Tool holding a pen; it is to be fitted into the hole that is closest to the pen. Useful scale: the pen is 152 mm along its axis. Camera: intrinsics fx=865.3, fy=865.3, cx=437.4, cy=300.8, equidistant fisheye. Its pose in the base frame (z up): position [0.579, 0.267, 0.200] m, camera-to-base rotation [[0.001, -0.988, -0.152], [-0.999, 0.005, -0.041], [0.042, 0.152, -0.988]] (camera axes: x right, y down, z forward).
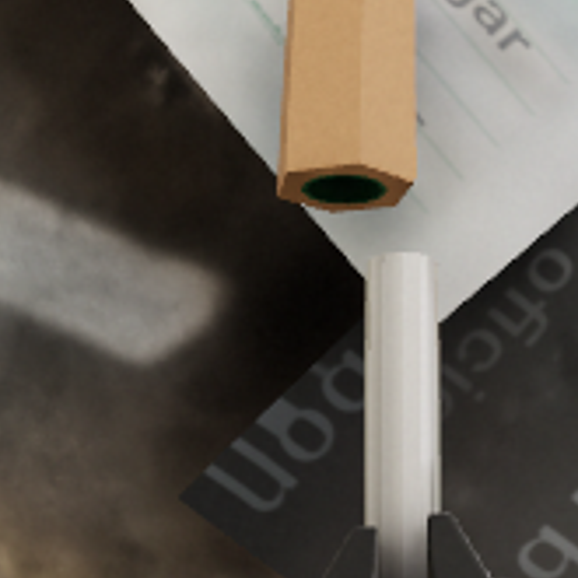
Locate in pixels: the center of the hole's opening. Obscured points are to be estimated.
(344, 190)

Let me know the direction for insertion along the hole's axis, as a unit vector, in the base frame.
[0.93, 0.00, -0.37]

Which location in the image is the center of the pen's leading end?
(402, 262)

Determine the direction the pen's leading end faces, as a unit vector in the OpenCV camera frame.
[-0.01, -0.97, 0.24]

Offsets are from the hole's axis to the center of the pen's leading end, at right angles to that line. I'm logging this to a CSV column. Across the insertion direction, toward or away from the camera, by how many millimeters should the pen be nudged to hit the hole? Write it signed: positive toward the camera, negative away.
-2

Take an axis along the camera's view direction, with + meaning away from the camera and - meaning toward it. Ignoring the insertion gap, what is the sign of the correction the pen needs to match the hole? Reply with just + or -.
+

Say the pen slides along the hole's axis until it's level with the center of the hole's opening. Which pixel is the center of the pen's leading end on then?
(402, 184)

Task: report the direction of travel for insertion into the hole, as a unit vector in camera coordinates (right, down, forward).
[-0.01, -0.97, 0.23]

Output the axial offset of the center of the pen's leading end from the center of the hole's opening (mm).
12

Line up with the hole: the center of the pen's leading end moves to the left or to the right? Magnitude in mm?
9 mm left

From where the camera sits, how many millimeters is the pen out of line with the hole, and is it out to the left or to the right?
9 mm, to the right

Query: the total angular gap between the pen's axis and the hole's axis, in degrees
0.6
